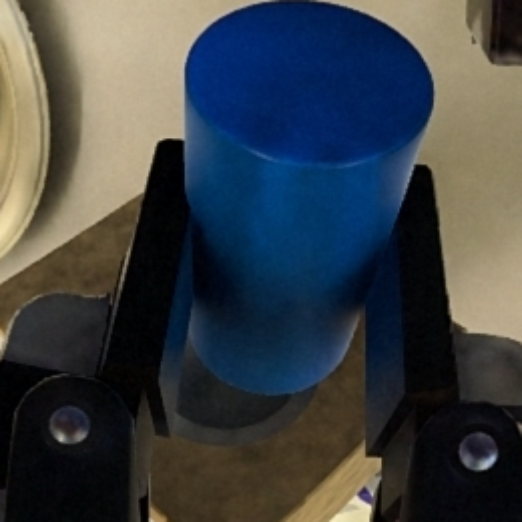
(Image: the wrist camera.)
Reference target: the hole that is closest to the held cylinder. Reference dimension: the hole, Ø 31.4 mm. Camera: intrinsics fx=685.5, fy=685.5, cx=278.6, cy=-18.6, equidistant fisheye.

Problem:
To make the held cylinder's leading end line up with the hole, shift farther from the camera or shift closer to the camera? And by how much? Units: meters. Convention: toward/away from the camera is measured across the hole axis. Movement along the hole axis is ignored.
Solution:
farther, 0.0054 m
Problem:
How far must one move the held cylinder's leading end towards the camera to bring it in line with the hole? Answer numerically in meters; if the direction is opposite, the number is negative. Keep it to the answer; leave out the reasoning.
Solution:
-0.0054
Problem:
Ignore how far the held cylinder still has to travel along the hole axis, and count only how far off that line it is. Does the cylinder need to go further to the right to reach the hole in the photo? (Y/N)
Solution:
N
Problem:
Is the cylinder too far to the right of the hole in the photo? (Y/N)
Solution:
Y
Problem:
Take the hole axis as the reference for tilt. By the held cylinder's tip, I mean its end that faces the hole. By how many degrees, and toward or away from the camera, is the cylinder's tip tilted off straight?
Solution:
2.4 degrees, away from the camera.
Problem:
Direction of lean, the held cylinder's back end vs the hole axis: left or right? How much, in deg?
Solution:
right, 5.7°
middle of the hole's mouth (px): (226, 362)
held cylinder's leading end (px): (269, 322)
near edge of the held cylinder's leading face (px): (280, 395)
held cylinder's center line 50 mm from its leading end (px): (300, 129)
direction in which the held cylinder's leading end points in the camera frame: [-0.08, 0.83, 0.54]
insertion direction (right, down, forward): [0.02, 0.85, 0.52]
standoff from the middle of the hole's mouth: 0.0245 m
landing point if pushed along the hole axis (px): (273, 380)
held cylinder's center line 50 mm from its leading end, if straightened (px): (258, 120)
